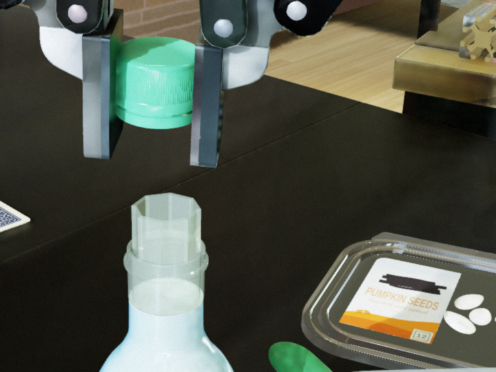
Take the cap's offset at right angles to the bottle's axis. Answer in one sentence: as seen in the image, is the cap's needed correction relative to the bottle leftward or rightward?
Its needed correction is rightward.
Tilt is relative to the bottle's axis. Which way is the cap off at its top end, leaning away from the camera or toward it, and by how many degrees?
Toward the camera, 4°
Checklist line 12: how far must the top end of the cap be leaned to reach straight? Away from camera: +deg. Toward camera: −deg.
4°
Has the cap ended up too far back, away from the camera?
Yes
